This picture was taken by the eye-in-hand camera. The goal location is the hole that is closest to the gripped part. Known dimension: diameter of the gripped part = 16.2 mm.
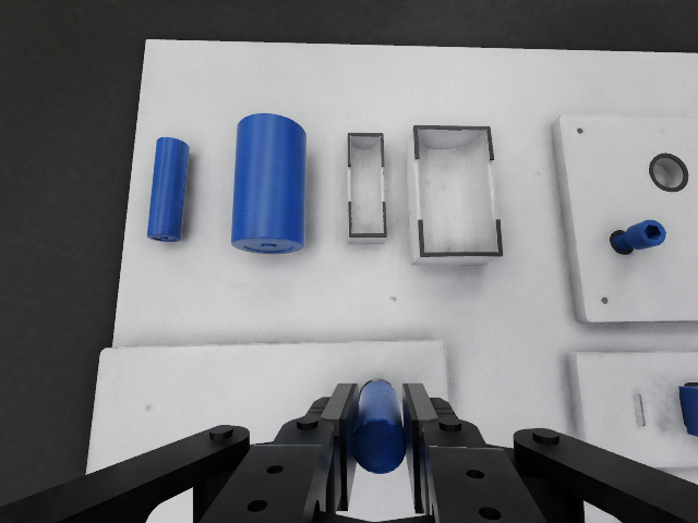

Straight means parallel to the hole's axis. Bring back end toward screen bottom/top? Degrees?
Toward screen top, 5°
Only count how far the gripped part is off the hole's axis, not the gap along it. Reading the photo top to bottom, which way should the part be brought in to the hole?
Toward the bottom
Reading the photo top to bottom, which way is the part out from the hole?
Toward the top
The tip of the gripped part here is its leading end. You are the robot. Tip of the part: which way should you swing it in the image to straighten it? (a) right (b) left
b
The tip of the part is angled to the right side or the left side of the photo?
It is angled to the right side.
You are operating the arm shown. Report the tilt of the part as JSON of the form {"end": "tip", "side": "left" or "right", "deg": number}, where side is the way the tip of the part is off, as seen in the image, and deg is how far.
{"end": "tip", "side": "right", "deg": 8}
